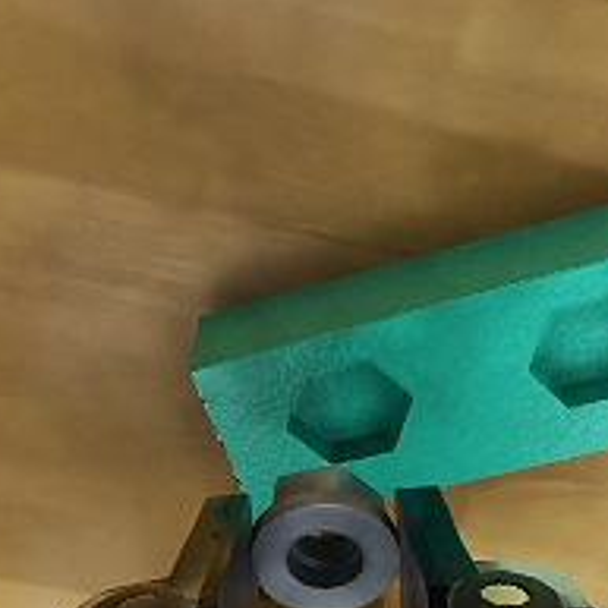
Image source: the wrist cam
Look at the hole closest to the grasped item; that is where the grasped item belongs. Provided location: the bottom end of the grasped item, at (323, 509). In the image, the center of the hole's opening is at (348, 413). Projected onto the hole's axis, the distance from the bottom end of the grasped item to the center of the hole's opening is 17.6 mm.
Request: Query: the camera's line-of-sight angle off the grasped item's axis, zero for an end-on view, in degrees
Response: 42
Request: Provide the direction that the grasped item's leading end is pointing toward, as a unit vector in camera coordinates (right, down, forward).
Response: [0.00, -0.48, 0.88]
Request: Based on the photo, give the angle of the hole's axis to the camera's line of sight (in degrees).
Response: 36
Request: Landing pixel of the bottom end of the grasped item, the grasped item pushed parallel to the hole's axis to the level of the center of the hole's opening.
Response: (319, 444)
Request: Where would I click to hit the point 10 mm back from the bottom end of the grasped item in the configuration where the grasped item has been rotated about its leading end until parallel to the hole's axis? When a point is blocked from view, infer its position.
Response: (325, 553)
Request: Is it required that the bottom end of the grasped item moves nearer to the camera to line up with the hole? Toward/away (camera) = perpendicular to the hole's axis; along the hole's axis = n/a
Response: Yes
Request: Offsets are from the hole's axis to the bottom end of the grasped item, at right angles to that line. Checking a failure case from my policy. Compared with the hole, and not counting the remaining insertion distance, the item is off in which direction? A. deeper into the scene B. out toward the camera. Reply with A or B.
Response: A
